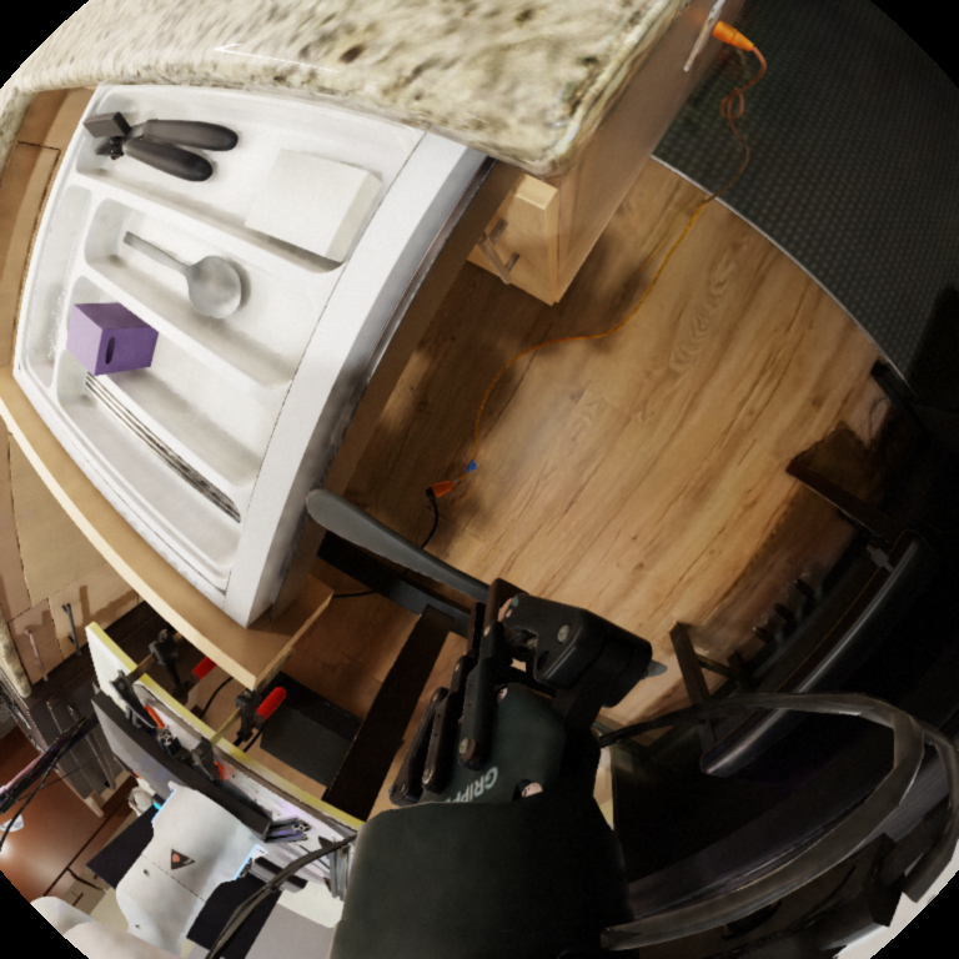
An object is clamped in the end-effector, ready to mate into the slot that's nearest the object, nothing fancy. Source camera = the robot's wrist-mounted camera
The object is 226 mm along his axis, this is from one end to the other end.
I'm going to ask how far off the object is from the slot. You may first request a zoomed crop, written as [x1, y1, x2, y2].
[30, 210, 530, 710]
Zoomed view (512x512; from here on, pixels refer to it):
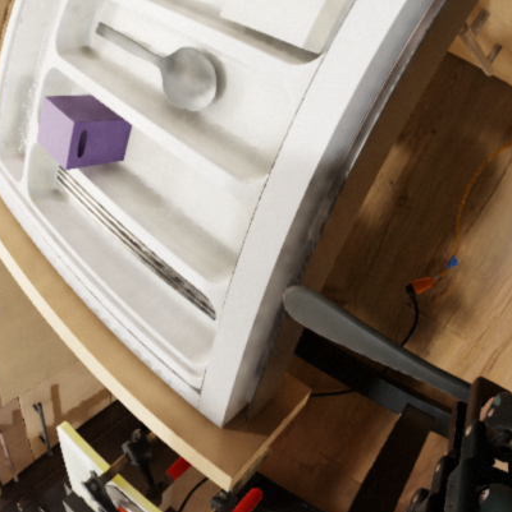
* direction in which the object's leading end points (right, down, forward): [-0.86, -0.50, -0.14]
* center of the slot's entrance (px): (82,144)
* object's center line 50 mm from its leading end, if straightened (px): (372,351)
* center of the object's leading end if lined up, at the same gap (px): (288,302)

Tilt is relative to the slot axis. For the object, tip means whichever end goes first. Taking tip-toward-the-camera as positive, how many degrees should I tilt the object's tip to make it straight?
-8 degrees
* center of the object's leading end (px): (284,293)
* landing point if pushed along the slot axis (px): (74,131)

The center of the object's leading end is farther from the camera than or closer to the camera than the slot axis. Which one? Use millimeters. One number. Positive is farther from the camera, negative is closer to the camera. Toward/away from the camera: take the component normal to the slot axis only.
-13.5
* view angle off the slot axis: 39 degrees
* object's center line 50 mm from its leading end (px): (375,346)
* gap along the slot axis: 195.9 mm
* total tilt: 8 degrees
